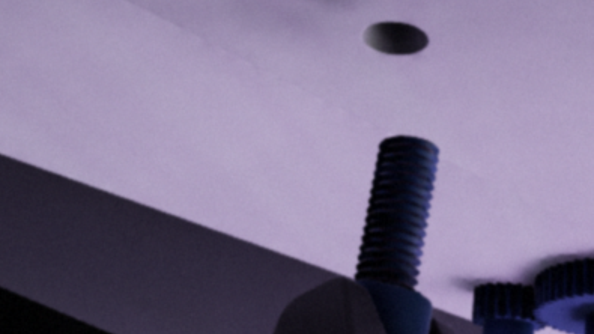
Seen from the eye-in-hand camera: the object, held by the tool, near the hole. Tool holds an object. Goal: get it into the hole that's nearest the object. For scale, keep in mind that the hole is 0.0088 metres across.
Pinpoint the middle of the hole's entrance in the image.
(394, 39)
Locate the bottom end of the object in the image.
(409, 148)
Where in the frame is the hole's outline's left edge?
(361, 36)
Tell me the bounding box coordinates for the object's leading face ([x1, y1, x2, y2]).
[379, 134, 440, 160]
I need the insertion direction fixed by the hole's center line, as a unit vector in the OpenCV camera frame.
[0.12, -0.95, 0.30]
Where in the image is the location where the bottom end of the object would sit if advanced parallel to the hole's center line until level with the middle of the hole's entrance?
(420, 41)
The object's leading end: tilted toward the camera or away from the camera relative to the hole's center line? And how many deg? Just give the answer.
Away, 0.8 degrees
